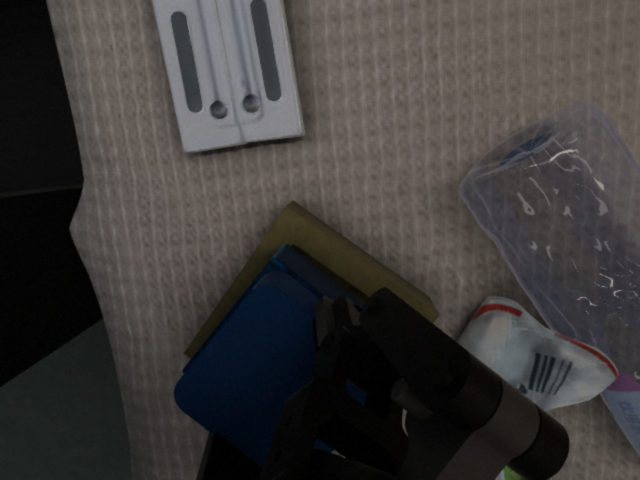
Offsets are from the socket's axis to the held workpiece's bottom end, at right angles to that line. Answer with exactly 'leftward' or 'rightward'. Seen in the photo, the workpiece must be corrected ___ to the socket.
rightward

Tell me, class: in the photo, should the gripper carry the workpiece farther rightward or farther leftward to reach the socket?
It should carry it farther rightward.

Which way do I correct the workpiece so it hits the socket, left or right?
right

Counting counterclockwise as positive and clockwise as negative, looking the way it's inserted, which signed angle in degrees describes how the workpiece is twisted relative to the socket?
-3°
